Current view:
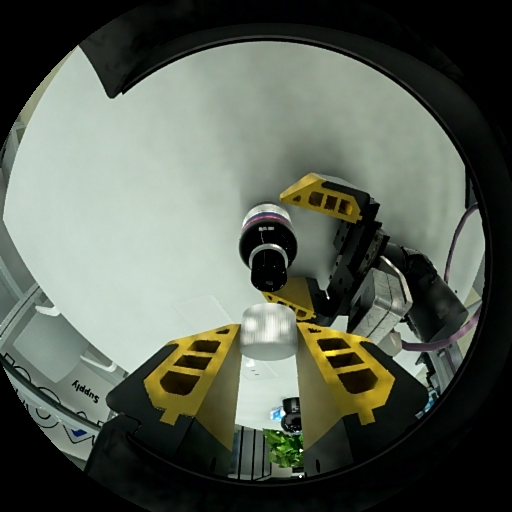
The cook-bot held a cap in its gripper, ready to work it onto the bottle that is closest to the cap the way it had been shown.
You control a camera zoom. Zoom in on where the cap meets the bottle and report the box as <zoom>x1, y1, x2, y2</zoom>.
<zoom>190, 230, 330, 370</zoom>
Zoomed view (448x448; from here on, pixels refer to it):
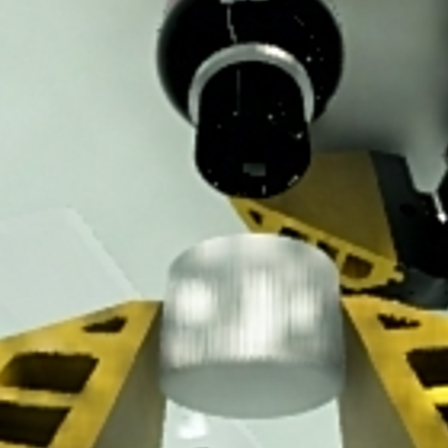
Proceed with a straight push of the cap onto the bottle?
No. Swing the cap's rear end 8.5° toward the viewer, pivoting on its leading end. Then push it straight on.
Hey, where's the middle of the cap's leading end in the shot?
[252, 281]
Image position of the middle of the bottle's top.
[252, 157]
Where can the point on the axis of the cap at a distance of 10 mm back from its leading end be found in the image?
[252, 336]
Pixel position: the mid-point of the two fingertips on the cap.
[251, 325]
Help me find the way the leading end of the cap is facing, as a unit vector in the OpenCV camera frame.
[0.05, -0.66, 0.75]
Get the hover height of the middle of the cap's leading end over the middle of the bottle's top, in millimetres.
31 mm
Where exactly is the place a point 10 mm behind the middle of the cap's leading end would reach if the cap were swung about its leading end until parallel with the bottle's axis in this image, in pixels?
[253, 332]
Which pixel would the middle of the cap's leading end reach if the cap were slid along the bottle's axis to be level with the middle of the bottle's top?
[251, 159]
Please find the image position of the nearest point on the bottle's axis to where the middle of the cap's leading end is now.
[254, 279]
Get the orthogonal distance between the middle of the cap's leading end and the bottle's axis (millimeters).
1 mm
